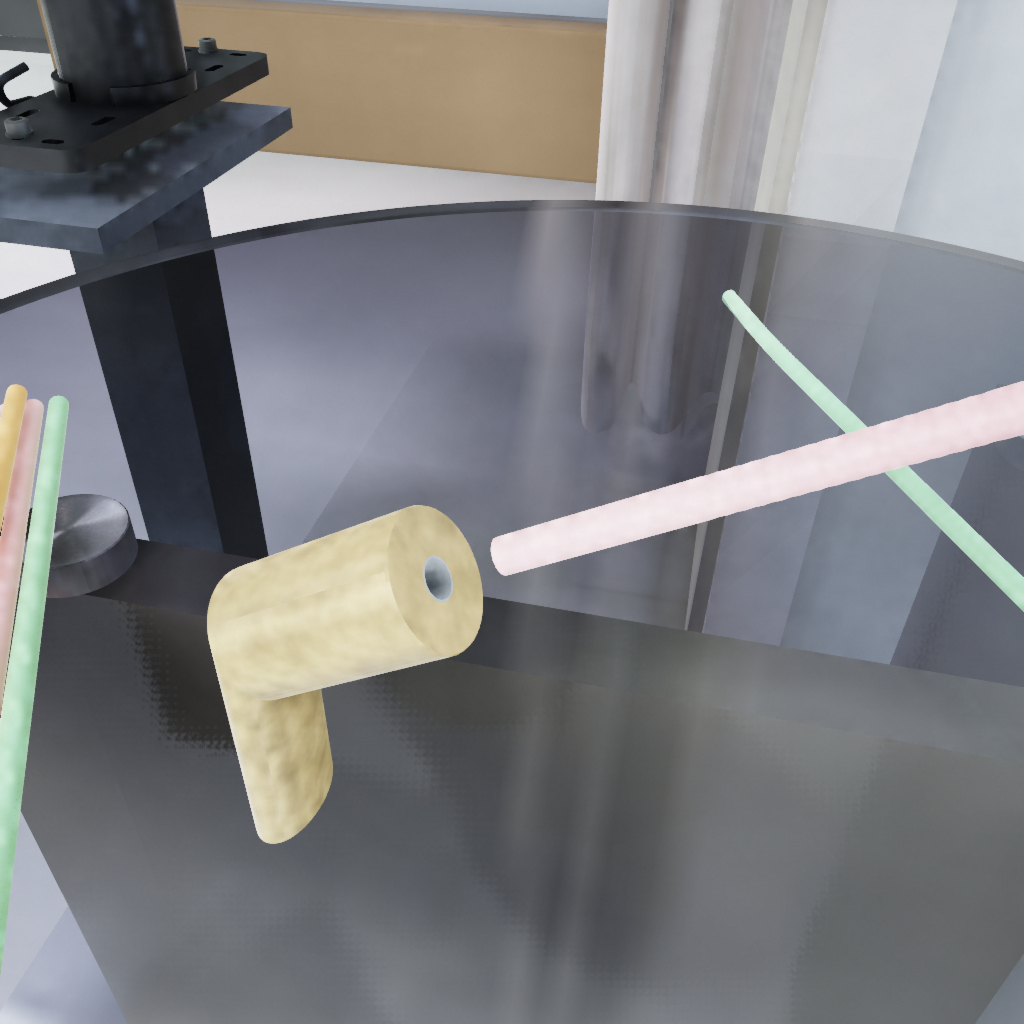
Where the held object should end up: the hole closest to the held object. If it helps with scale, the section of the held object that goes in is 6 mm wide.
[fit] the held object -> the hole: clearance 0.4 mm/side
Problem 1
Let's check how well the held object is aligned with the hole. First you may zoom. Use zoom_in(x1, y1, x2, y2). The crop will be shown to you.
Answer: zoom_in(380, 420, 710, 750)
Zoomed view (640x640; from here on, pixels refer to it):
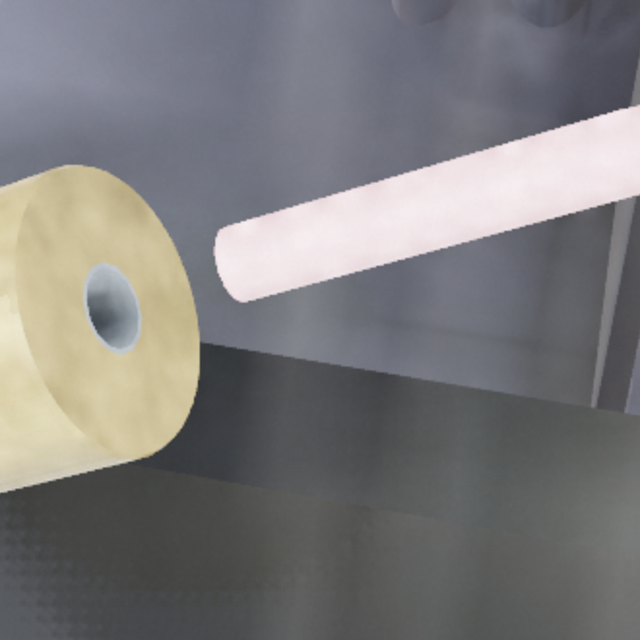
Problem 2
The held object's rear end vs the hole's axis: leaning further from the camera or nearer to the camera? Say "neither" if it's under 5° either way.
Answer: neither
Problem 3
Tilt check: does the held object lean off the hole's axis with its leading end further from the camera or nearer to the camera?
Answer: nearer
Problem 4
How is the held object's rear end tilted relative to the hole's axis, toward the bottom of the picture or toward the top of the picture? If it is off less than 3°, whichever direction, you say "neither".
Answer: neither
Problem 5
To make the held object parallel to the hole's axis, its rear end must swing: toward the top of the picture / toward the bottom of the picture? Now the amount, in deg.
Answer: up, 1°
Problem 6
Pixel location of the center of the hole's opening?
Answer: (113, 308)
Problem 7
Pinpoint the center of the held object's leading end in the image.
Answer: (235, 264)
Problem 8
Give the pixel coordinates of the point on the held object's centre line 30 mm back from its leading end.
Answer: (603, 159)
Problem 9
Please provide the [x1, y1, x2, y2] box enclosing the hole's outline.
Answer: [86, 268, 138, 348]
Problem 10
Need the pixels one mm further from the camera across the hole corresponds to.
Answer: 7.2
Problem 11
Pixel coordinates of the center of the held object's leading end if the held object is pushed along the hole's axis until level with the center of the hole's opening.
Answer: (108, 302)
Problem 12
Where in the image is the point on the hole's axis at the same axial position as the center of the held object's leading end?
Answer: (239, 270)
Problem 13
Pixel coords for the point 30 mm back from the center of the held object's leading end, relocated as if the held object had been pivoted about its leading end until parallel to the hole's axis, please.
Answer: (594, 156)
